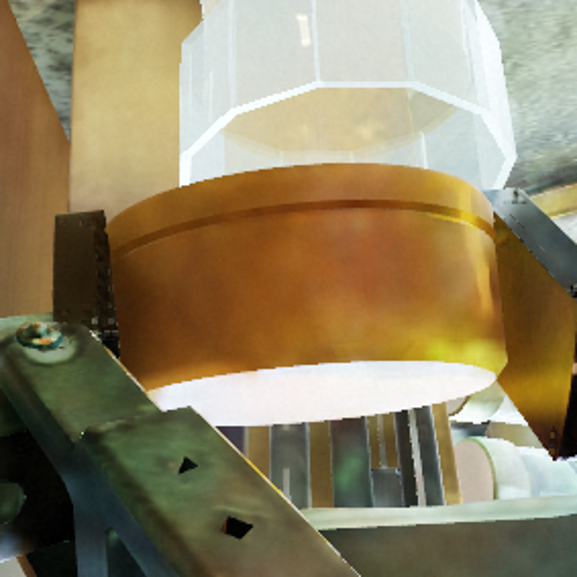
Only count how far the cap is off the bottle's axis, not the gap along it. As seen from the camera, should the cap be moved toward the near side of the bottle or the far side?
far

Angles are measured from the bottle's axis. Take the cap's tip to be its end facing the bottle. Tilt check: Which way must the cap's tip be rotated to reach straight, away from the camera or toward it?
The tip must be rotated 13° away from the camera.

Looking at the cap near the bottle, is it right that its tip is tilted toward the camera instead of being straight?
Yes

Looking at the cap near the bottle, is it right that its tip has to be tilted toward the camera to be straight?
No

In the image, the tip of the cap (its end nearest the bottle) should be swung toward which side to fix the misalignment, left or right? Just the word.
right

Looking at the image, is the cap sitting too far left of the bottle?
Yes
